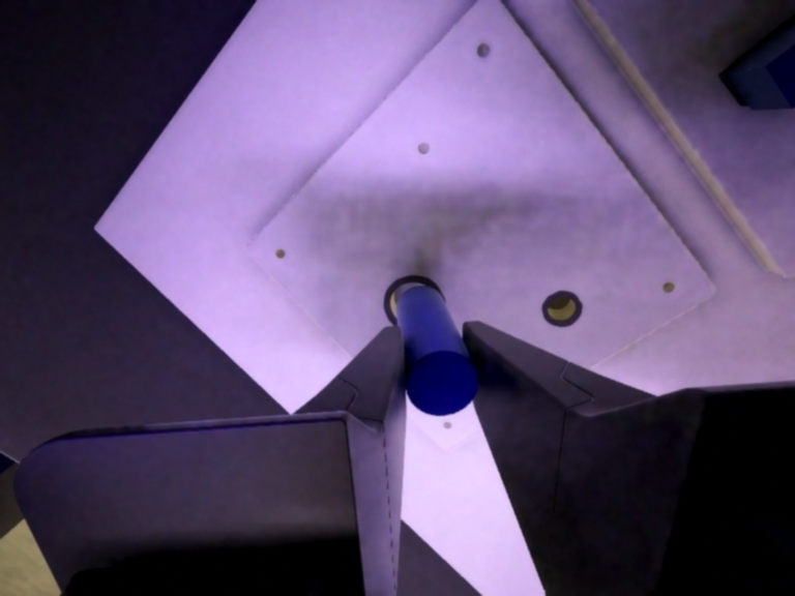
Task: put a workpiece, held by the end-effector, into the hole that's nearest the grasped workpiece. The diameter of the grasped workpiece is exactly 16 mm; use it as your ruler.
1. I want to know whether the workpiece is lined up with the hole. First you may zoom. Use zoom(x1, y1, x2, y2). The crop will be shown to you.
zoom(300, 250, 540, 490)
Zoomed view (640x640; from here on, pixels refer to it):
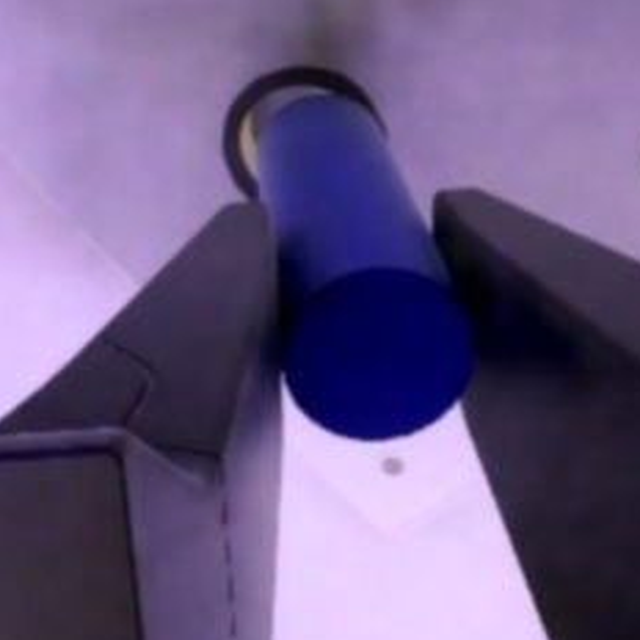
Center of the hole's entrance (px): (303, 147)
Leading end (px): (320, 155)
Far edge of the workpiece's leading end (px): (303, 214)
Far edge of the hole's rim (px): (286, 202)
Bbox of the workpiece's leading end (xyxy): [255, 92, 386, 216]
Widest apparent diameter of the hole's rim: 131 px
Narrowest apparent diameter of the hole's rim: 119 px
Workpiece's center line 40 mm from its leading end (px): (363, 304)
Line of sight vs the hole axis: 24.2°
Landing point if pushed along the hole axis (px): (329, 125)
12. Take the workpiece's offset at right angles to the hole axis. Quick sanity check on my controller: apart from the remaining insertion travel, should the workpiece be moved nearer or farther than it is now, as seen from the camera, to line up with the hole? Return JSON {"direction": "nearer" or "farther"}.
{"direction": "farther"}
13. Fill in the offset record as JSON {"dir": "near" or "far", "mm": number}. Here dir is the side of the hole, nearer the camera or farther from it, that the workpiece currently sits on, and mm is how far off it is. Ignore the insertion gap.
{"dir": "near", "mm": 4.1}
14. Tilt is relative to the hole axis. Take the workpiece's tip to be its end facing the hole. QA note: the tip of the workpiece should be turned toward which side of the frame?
Right
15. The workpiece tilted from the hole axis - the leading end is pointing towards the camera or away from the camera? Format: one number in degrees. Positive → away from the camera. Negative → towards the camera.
7.4
